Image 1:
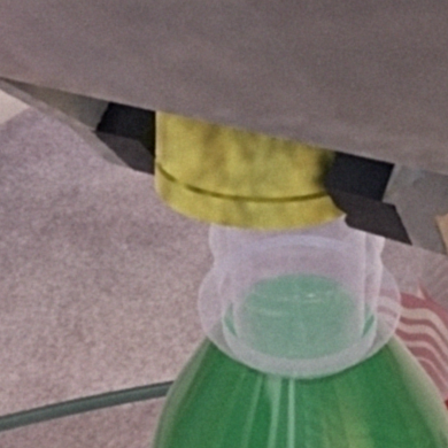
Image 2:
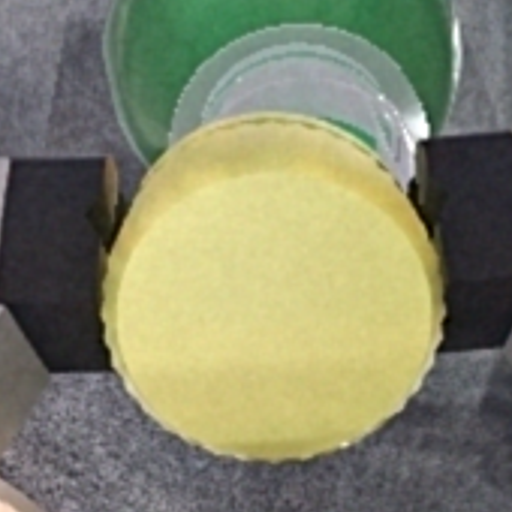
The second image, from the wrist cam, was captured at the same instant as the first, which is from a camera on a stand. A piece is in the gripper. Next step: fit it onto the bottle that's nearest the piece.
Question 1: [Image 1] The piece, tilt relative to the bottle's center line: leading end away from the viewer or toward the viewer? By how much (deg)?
toward, 9°
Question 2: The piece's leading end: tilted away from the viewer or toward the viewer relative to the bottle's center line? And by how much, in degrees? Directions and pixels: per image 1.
toward, 9°
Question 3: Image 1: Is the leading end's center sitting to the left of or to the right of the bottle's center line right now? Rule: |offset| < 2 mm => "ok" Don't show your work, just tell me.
left
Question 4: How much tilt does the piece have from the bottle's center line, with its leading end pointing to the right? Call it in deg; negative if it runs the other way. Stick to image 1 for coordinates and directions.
-5
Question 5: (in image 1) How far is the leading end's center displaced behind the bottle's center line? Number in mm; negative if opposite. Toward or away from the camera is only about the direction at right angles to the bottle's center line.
-0.3
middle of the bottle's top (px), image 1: (294, 207)
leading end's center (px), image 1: (258, 183)
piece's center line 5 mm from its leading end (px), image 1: (259, 152)
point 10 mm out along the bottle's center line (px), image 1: (292, 150)
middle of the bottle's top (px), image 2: (308, 209)
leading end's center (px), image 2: (270, 256)
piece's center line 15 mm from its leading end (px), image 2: (273, 306)
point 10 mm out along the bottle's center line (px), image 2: (315, 251)
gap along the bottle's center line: 4.7 mm
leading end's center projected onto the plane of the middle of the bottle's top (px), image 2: (268, 236)
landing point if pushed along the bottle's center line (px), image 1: (259, 209)
